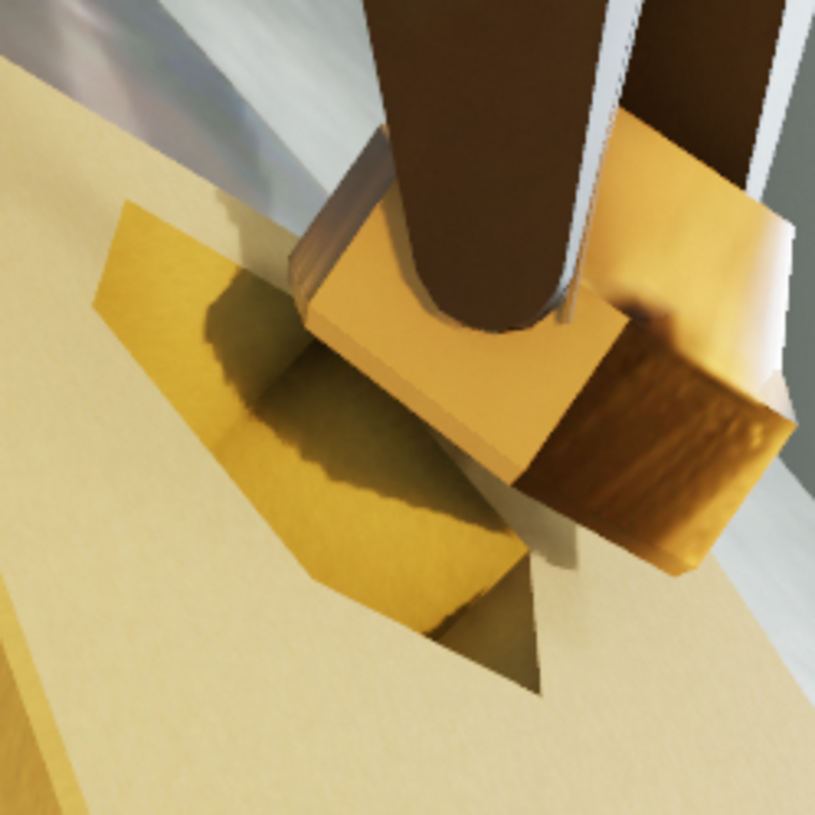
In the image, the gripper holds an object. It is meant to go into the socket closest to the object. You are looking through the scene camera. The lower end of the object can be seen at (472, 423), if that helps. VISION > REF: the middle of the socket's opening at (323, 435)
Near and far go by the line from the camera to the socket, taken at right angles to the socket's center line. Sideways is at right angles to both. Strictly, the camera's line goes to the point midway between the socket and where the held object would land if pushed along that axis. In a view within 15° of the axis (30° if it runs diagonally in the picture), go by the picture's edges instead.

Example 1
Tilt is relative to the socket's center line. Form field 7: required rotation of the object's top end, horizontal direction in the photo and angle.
Right, 9°
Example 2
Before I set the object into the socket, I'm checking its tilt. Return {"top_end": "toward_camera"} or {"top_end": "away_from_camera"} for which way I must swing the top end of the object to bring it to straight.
{"top_end": "toward_camera"}
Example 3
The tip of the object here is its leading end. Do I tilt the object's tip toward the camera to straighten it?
No.
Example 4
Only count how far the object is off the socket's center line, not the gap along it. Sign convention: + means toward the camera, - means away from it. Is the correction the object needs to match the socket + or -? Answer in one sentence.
The correction is +.
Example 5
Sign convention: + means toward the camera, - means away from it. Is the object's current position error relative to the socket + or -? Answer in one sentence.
The error is -.
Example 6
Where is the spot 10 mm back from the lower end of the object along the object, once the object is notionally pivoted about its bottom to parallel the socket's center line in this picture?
(601, 291)
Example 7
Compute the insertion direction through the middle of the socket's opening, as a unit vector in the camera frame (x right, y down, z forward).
[-0.65, 0.73, 0.21]
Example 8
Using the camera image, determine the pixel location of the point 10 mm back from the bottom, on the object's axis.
(579, 268)
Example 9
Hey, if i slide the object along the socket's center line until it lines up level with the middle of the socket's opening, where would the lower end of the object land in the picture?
(429, 467)
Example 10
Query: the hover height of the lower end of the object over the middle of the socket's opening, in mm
3.4
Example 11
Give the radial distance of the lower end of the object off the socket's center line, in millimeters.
10.6
